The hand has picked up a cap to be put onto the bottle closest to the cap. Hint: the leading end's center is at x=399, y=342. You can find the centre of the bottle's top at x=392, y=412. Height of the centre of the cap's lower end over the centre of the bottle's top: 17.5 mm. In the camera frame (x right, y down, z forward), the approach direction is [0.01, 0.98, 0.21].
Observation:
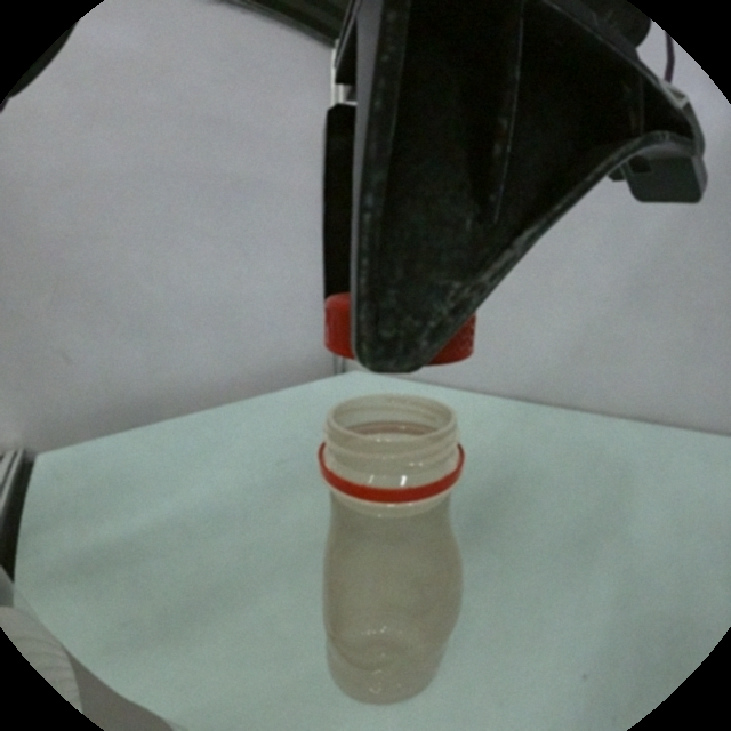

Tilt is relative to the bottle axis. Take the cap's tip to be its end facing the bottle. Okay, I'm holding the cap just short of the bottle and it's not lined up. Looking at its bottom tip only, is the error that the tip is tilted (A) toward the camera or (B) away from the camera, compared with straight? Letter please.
B
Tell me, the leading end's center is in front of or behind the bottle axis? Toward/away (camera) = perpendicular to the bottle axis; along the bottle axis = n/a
Behind
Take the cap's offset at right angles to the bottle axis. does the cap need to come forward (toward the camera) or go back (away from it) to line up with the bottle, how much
forward, 6.3 mm
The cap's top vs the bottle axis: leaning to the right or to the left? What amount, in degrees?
2.5 degrees right
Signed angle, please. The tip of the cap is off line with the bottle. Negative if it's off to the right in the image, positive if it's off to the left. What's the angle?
2.5°
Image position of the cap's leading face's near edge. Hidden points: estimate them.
x=399, y=366
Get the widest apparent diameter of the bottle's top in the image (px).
131
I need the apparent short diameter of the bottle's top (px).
47
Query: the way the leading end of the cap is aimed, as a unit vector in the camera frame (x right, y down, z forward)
[-0.02, 0.95, 0.32]
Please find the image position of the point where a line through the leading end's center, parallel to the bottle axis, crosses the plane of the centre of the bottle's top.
x=398, y=404
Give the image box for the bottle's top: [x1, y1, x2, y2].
[326, 393, 457, 440]
